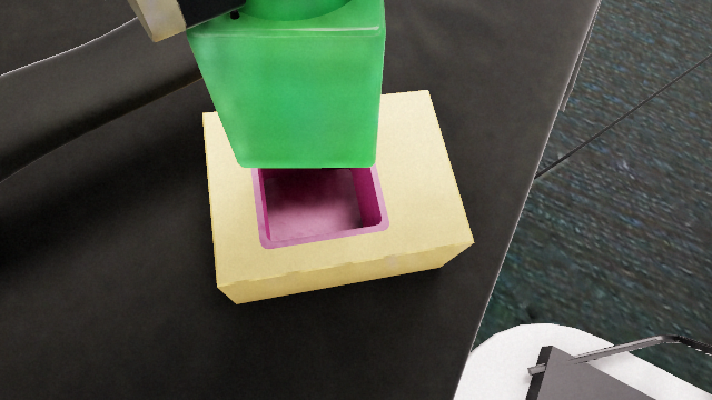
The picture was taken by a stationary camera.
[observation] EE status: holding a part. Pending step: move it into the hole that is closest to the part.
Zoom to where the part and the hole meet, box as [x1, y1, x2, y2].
[140, 0, 490, 350]
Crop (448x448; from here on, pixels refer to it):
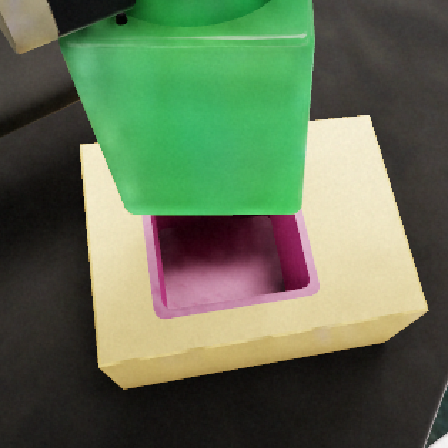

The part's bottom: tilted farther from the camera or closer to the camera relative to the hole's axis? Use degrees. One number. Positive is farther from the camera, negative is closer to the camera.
-9

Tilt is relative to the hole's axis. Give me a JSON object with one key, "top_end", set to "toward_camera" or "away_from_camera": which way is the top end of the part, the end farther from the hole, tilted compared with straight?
{"top_end": "away_from_camera"}

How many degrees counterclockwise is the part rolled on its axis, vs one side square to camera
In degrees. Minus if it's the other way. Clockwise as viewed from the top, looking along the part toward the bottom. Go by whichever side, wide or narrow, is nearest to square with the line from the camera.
-8

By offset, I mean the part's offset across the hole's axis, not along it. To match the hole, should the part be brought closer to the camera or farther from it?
Closer

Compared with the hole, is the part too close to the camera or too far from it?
Too far

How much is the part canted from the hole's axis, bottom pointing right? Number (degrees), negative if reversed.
6

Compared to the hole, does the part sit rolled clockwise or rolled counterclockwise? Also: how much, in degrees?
Clockwise, 11°
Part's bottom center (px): (218, 150)
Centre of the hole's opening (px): (226, 230)
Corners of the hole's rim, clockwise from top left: (145, 175), (282, 159), (311, 287), (162, 310)
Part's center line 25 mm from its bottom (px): (202, 37)
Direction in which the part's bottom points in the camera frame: [0.00, 0.50, 0.86]
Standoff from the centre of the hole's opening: 30.4 mm
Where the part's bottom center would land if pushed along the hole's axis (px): (216, 218)
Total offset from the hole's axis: 3.9 mm
